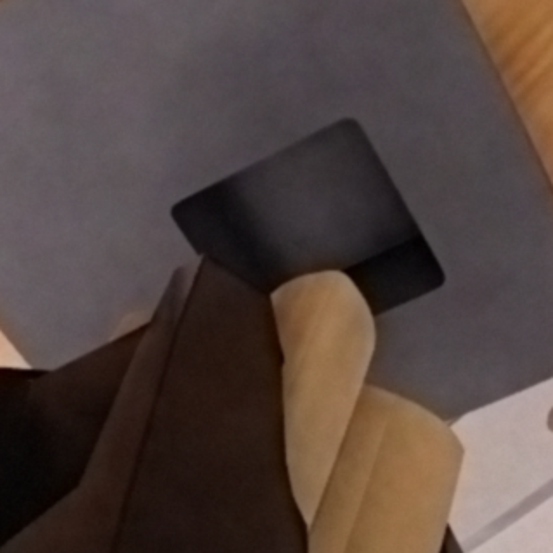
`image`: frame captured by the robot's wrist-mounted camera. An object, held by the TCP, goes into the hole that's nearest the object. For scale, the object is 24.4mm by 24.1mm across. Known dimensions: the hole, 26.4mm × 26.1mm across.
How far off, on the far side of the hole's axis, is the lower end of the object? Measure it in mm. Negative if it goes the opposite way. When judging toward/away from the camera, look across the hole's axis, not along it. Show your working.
Leading end at (293, 386), hole at (309, 247)
Gap along the axis ≈ 31.6 mm
Pushed straight in, it lands at (313, 218)
Its miss has a component of 28.3 px to the near side
Scale that way ≈ 7.09 px/mm
Offset = 28.3 / 7.09 = 4.0 mm
Final answer: -4.0

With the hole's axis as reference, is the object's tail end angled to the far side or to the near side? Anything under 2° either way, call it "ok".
far side

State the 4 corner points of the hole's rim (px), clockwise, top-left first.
(164, 208), (352, 112), (450, 283), (271, 358)

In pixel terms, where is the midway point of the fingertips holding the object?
(248, 459)

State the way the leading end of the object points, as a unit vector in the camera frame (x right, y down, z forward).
[0.34, -0.56, 0.75]
